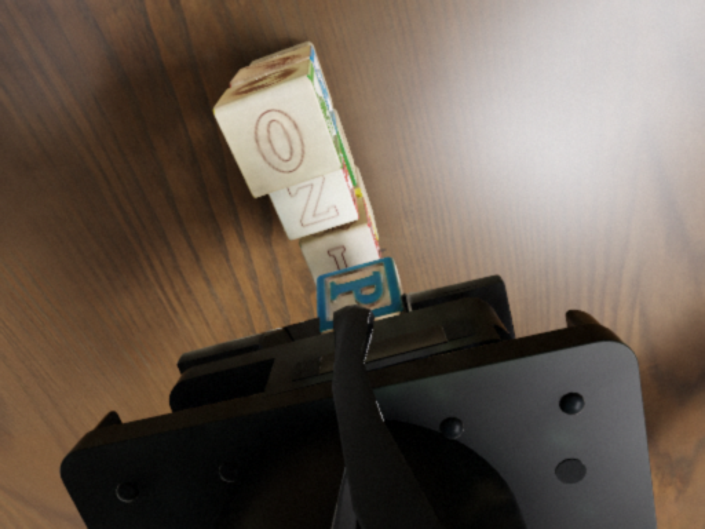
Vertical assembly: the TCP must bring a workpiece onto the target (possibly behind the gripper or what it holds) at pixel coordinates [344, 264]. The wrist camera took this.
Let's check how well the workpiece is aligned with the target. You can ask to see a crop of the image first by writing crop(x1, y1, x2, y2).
crop(230, 200, 450, 420)
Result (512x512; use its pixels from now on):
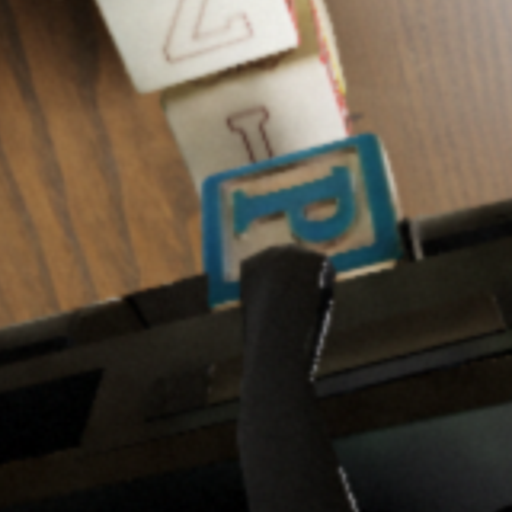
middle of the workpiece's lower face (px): (312, 217)
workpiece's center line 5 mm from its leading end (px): (315, 237)
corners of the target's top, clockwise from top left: (159, 107), (324, 59), (366, 192), (211, 235)
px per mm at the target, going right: 5.5
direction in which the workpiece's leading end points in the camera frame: [-0.07, -0.63, 0.77]
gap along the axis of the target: 20 mm
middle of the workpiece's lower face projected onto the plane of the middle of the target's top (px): (303, 155)
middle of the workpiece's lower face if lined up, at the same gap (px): (270, 212)
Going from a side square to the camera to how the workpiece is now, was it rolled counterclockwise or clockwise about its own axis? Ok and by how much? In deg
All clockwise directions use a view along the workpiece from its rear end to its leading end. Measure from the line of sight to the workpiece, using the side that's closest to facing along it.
9.6° counterclockwise
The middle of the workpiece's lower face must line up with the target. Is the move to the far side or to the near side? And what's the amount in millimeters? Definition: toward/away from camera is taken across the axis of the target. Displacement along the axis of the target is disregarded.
2 mm to the near side
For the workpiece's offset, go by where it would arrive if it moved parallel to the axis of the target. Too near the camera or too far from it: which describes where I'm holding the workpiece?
Too far from it.
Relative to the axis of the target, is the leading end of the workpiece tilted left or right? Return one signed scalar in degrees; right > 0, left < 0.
-0.2
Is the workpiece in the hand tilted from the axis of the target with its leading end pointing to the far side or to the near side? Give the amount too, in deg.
7.9° to the near side
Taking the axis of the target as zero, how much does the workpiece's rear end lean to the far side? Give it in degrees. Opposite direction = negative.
7.9
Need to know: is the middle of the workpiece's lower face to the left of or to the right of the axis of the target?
right
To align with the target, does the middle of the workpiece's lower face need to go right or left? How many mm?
7 mm left
